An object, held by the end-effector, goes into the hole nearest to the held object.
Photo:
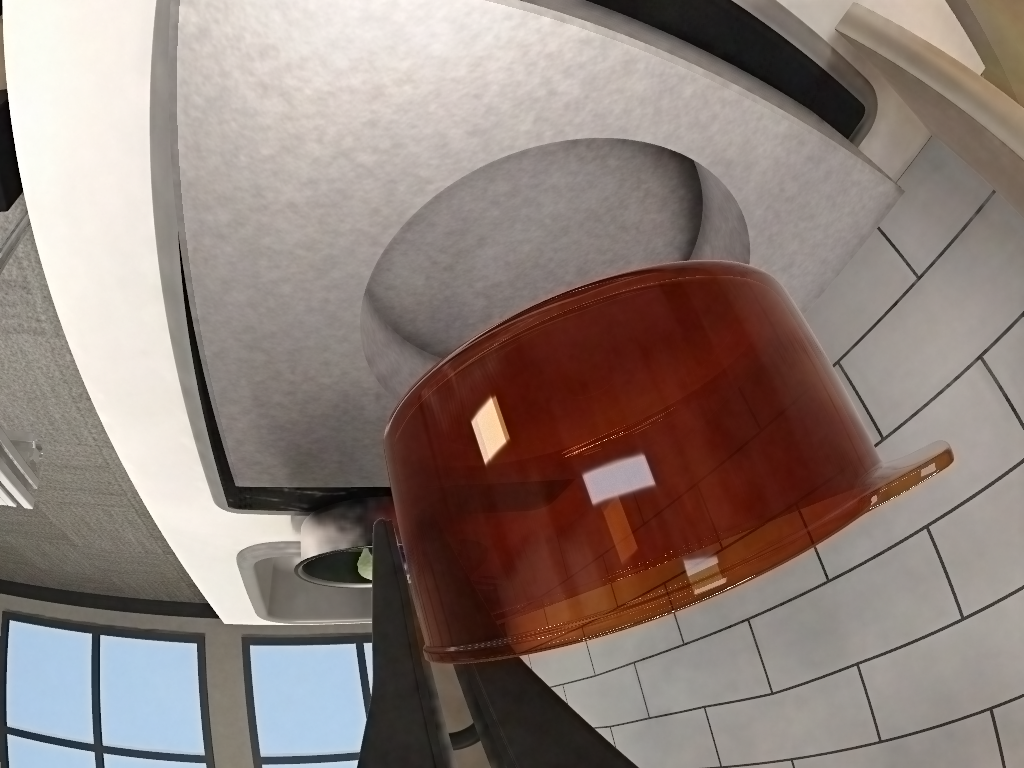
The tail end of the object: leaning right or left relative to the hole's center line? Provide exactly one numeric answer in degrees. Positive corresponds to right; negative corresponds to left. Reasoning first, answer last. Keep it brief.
Leading end at [590, 384]
30 mm back along its center line: [647, 533]
If it were straight, that would be at [641, 530]
The difference has a component of 4.3 px right
At about 5.85 px/mm, that's 4.3 / 5.85 = 0.7 mm
Its tail end leans asin(0.7 / 30) = 1° that way, so its leading end points left
Answer: 1

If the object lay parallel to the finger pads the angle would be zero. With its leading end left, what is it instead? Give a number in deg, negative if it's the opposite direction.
1

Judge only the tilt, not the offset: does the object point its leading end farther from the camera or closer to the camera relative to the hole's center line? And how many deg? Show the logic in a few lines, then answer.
If it were straight, the object would be seen about 58° from end-on
It's seen about 72° from end-on
Its tail end leans 72 - 58 = 14° farther from the camera, so its leading end points closer to the camera
Answer: 14 degrees closer
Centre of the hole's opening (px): [569, 324]
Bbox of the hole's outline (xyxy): [360, 137, 749, 433]
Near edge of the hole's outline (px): [501, 157]
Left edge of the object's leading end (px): [408, 455]
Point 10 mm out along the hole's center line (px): [583, 360]
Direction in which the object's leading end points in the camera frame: [-0.30, -0.88, 0.37]
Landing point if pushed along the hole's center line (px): [567, 324]
